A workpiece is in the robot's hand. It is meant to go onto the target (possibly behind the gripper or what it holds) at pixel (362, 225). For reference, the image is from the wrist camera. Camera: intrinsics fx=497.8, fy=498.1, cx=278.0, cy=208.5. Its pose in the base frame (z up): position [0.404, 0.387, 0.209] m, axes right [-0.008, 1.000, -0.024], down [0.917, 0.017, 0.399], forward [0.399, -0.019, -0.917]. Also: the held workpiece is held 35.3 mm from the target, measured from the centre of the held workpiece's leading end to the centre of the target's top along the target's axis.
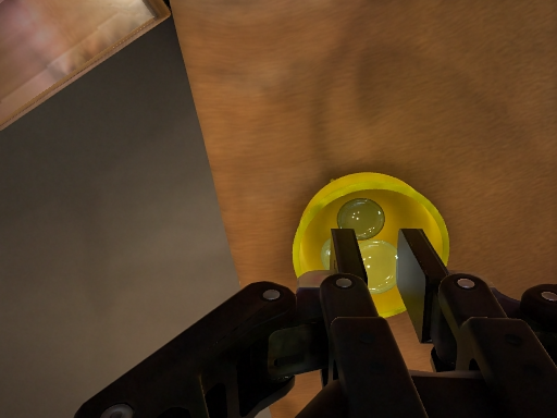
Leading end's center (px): (372, 264)
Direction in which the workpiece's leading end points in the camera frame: [0.01, -0.31, 0.95]
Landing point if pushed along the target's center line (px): (359, 221)
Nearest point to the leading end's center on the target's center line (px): (375, 268)
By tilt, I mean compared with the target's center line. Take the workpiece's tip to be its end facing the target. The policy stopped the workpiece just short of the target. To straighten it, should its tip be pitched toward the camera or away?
Its tip should be pitched toward the camera.
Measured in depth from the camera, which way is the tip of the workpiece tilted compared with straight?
Away from the camera
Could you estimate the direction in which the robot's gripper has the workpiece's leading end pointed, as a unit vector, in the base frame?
[0.09, -0.01, -1.00]
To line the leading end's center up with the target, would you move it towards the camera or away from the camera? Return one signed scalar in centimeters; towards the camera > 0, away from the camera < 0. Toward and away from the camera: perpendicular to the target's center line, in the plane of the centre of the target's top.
-0.20
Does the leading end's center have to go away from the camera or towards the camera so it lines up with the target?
Away
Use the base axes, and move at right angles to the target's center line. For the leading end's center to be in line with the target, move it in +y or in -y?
+y
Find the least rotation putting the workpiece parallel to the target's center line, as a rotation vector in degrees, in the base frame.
[1, 5, 0]
